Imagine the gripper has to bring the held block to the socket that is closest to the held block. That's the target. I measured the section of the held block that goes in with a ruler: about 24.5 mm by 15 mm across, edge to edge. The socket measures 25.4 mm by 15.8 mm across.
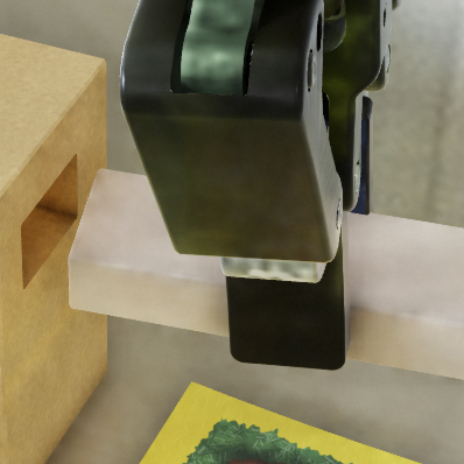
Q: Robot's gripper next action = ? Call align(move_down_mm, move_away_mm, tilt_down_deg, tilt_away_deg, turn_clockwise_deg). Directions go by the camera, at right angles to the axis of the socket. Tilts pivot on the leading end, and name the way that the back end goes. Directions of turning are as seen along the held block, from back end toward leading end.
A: align(-1.4, -1.2, 5, -10, 9)

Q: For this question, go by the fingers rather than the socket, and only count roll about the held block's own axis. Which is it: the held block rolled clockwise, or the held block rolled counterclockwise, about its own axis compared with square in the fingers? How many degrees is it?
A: counterclockwise, 9°

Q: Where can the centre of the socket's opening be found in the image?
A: [50, 220]

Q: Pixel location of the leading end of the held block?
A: [83, 237]

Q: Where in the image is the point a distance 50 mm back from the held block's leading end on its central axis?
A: [341, 282]

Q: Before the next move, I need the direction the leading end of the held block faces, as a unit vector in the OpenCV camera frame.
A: [-0.97, -0.18, 0.17]

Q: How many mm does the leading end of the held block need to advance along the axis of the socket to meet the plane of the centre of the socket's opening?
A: 6.9 mm

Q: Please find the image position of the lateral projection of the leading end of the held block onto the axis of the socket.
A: [83, 229]

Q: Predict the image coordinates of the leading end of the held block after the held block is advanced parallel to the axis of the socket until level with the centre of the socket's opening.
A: [50, 228]

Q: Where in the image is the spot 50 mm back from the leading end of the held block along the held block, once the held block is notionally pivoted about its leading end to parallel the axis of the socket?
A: [329, 303]
